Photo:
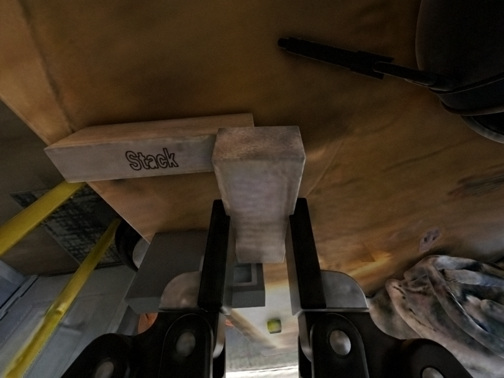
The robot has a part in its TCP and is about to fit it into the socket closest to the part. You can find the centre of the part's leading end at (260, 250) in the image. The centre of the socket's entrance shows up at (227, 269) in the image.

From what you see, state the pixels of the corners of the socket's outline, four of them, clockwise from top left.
(205, 257), (250, 255), (251, 282), (201, 284)

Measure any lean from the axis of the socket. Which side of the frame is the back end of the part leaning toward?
Left

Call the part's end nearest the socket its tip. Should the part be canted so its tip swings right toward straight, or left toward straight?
Left

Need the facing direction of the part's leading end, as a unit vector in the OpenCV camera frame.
[0.04, 0.65, 0.76]

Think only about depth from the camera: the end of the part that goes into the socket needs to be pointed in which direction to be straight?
Toward the camera

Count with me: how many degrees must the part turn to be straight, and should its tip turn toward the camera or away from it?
14 degrees, toward the camera.

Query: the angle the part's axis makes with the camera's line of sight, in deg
23

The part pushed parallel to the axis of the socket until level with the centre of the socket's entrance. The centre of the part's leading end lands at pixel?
(260, 253)

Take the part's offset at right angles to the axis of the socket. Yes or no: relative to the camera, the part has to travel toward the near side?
Yes

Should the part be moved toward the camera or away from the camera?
toward the camera

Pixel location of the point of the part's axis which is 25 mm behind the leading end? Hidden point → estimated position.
(259, 228)

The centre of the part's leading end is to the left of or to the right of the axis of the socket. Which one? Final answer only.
Right

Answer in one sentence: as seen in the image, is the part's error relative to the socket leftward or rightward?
Its error is rightward.

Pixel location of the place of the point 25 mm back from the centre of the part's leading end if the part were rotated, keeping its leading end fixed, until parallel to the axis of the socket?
(259, 218)

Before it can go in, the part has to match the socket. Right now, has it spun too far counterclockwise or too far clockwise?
clockwise

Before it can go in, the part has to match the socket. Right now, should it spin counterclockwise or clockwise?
counterclockwise

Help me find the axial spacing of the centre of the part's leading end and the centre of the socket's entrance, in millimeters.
3.1
